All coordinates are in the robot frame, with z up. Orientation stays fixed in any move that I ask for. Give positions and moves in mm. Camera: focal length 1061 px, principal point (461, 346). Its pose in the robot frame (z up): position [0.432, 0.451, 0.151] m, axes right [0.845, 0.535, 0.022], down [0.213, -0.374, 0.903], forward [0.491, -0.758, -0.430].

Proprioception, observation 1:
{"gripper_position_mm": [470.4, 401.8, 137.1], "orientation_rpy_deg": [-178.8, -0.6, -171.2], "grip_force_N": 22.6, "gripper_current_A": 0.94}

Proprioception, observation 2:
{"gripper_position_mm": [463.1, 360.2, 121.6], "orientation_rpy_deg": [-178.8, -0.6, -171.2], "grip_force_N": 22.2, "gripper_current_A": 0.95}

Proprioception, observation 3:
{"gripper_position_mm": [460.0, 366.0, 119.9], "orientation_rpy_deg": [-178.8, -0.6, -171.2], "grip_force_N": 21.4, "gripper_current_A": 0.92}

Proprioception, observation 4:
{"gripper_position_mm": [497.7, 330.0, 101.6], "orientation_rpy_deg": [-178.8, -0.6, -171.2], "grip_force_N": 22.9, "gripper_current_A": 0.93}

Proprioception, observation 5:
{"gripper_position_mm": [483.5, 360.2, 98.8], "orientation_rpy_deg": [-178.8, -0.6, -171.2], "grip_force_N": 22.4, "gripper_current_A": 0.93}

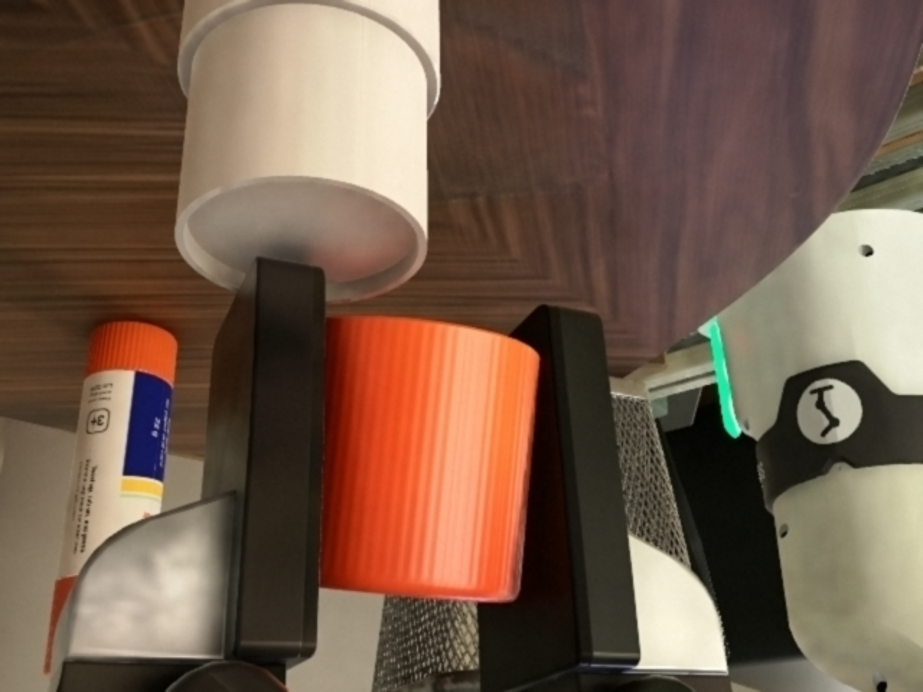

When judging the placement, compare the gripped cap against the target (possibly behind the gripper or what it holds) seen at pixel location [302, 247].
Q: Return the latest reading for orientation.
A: [-178.8, -0.6, -171.2]

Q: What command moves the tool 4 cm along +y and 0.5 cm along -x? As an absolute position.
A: [478.5, 400.2, 98.8]

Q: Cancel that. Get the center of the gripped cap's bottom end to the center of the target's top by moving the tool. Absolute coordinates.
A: [467.3, 367.2, 95.0]
